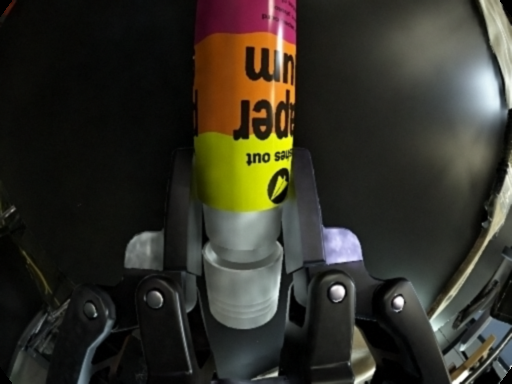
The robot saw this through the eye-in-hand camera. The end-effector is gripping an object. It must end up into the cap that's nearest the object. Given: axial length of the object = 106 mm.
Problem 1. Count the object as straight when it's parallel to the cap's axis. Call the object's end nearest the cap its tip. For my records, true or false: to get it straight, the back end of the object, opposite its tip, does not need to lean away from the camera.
False
